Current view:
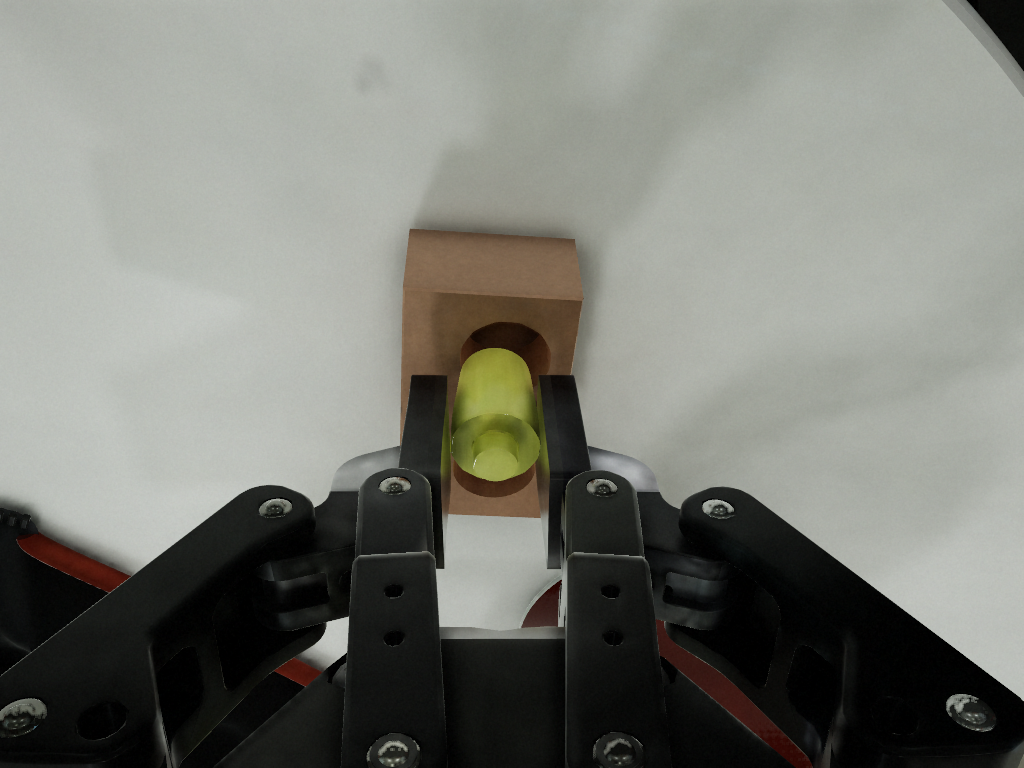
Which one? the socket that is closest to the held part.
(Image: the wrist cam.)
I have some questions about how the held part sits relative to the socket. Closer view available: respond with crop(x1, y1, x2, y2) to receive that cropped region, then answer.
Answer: crop(390, 250, 630, 490)
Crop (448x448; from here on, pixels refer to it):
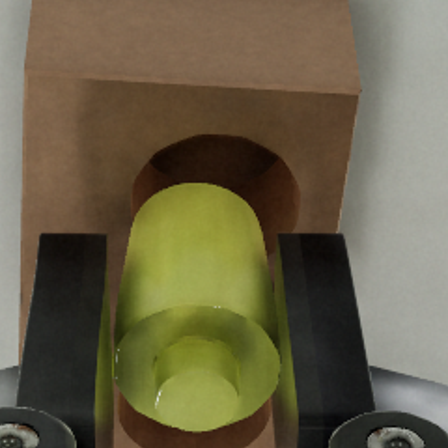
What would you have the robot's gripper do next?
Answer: Shift the held part 2.4 mm right and 2.4 mm to the near side. Then guide it straight in.
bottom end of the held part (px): [195, 234]
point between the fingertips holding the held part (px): [195, 311]
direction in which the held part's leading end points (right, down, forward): [-0.02, -0.62, 0.79]
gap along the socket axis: 2.5 mm
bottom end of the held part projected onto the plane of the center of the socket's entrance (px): [195, 220]
